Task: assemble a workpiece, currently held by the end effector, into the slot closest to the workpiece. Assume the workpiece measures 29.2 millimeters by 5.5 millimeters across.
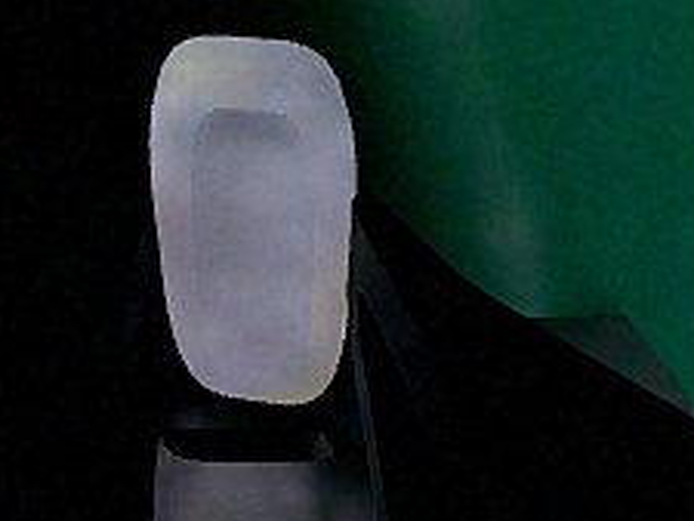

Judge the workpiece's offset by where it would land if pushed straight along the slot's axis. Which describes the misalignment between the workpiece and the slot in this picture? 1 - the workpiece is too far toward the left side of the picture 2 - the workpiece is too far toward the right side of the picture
1

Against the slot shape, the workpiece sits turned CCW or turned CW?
CW

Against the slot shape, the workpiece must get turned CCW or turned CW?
CCW

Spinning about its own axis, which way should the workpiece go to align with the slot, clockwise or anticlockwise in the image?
It should go anticlockwise.

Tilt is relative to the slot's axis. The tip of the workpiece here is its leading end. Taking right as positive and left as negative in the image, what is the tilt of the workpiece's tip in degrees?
12°

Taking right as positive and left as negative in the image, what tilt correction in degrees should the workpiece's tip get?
-12°

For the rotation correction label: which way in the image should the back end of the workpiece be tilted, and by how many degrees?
Right, 12°

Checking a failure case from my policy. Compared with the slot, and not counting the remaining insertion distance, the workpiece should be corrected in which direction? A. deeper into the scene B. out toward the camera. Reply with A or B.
B

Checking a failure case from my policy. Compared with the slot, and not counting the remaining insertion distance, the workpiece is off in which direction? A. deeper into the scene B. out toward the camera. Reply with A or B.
A

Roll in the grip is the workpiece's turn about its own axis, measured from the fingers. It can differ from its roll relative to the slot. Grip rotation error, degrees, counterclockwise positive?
-13°

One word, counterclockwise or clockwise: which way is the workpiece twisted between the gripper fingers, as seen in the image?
clockwise

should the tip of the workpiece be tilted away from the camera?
no
